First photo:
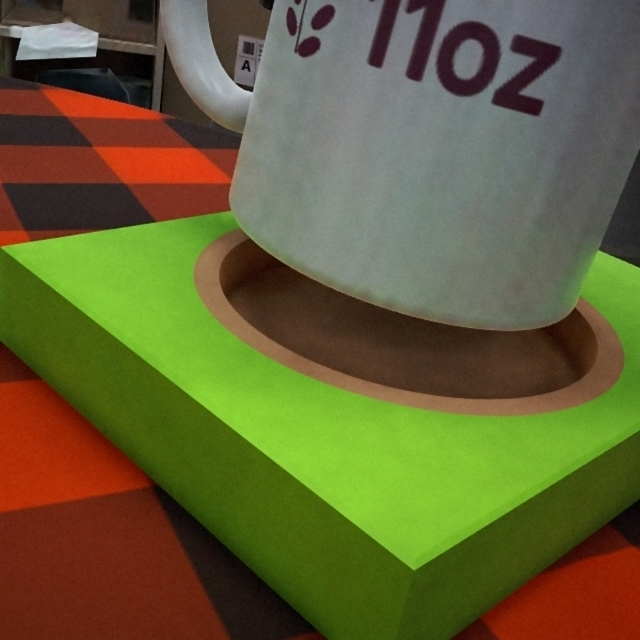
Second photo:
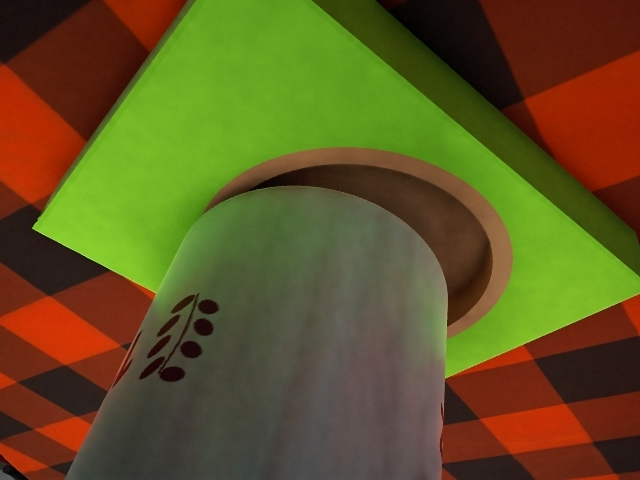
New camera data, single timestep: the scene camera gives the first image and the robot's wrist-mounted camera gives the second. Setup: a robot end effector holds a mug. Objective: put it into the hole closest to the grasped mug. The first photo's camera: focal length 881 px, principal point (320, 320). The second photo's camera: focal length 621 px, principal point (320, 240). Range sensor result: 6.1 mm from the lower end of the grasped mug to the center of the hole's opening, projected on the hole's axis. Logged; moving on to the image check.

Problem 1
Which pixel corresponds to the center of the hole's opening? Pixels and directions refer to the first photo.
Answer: (407, 296)
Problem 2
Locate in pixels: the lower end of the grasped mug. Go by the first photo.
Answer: (398, 251)
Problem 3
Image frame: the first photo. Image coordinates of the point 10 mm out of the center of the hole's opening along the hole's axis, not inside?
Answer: (416, 256)
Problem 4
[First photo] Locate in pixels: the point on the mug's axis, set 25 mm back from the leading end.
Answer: (431, 148)
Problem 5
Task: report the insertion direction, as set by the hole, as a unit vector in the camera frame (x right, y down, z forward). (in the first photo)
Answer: [-0.16, 0.89, 0.44]
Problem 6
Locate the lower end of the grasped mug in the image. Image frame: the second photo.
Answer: (310, 289)
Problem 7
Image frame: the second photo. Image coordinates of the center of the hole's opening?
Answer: (349, 269)
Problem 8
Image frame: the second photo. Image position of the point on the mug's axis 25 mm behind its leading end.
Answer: (295, 353)
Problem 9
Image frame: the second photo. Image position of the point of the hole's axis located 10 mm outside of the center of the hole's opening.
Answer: (346, 295)
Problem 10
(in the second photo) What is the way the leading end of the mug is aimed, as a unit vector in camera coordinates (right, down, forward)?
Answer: [0.16, -0.66, 0.73]
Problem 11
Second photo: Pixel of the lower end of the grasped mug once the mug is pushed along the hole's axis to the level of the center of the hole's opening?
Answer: (312, 273)
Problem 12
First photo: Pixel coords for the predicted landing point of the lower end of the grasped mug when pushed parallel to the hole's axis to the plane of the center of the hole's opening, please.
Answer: (393, 274)
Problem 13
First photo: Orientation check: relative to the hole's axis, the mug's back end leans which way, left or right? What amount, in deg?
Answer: 5.4° right
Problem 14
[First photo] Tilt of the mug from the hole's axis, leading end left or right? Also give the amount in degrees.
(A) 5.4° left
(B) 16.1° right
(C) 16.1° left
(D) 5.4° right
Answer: A
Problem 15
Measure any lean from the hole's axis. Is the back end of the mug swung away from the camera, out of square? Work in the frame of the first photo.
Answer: Yes
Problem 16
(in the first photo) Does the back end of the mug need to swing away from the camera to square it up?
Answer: No
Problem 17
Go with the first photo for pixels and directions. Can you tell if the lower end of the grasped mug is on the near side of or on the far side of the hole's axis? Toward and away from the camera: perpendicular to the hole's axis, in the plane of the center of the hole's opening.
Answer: Far side
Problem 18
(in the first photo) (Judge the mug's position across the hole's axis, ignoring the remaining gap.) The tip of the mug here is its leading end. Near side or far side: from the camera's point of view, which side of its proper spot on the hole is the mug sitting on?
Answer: Far side
